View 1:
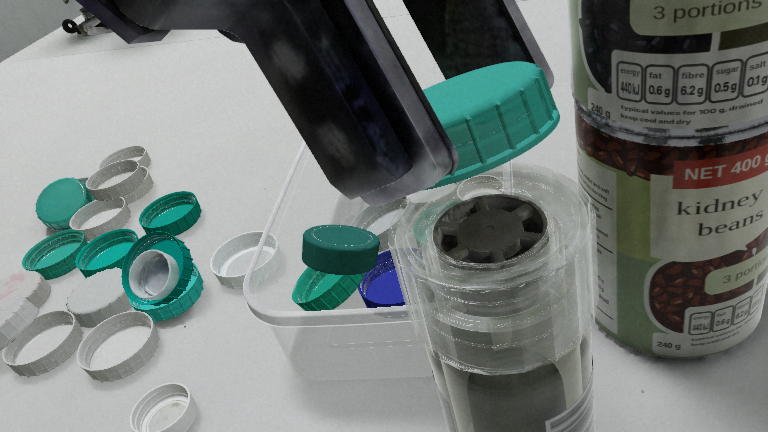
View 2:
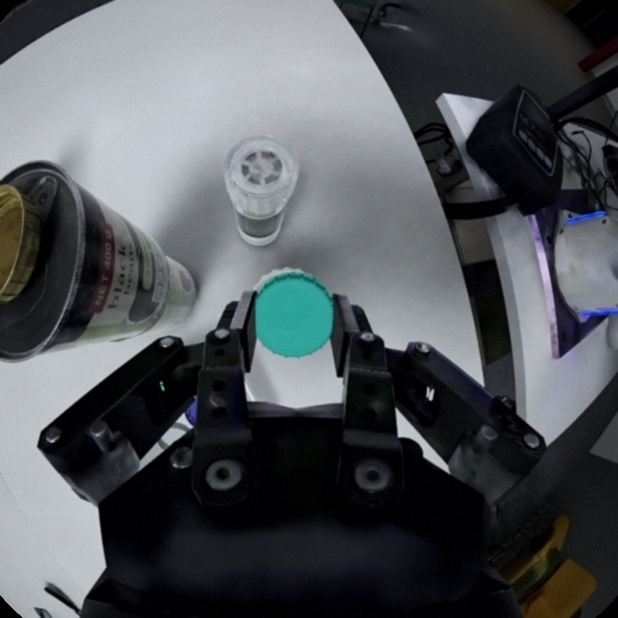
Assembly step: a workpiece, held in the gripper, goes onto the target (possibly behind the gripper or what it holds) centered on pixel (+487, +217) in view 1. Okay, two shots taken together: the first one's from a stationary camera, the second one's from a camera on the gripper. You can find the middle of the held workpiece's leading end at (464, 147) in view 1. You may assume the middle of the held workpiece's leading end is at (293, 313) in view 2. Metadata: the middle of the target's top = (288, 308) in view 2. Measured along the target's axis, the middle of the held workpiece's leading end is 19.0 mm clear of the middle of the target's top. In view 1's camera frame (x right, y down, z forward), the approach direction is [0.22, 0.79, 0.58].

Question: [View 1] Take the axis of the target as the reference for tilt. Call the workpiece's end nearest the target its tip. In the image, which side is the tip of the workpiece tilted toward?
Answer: Right
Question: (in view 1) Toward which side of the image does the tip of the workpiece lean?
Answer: Right
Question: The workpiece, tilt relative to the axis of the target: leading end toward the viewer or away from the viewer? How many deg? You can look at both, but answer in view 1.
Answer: Toward, 14 degrees
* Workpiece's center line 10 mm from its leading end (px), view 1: (448, 103)
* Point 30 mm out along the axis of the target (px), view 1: (468, 100)
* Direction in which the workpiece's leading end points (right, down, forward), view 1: [0.38, 0.86, 0.33]
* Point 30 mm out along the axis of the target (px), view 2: (294, 308)
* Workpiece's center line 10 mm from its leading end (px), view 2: (293, 319)
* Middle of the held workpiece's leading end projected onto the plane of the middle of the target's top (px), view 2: (289, 313)
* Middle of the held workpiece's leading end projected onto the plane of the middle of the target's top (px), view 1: (476, 217)
